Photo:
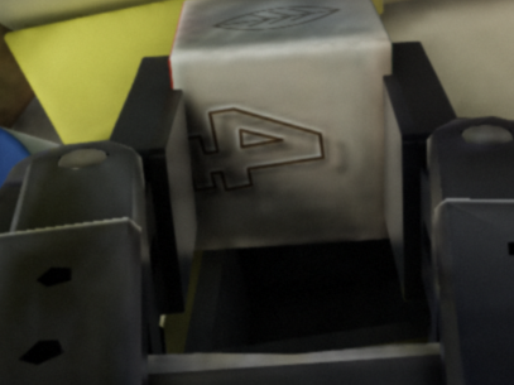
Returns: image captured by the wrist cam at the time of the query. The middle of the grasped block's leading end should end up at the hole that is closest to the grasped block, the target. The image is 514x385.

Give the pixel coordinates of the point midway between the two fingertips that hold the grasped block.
(284, 109)
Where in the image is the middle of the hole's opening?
(331, 260)
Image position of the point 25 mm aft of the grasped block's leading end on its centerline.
(277, 48)
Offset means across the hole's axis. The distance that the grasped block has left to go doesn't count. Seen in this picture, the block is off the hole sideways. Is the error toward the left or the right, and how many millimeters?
Toward the left, 4 mm
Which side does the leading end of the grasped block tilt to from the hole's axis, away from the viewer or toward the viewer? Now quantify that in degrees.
toward, 0.7°
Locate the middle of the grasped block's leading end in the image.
(287, 200)
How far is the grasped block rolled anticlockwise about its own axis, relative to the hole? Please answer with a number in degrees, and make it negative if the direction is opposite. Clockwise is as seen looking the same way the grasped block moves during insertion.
3.8
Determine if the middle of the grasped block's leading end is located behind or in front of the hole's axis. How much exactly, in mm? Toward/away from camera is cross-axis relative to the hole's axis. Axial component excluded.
behind, 16 mm
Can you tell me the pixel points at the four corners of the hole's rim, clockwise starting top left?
(229, 221), (431, 186), (464, 312), (209, 351)
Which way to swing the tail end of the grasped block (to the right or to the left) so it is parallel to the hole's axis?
left
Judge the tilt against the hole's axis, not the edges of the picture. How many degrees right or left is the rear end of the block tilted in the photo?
8.9° right.
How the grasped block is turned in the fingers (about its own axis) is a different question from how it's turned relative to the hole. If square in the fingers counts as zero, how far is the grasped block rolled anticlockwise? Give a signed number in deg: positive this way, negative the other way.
1.3
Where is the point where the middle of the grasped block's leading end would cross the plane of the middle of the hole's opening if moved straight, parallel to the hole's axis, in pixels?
(290, 213)
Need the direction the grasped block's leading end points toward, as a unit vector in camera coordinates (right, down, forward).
[0.07, 0.93, 0.37]
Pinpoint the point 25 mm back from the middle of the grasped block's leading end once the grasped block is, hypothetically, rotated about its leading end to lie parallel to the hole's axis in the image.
(251, 52)
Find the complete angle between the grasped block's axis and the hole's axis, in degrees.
8.9°
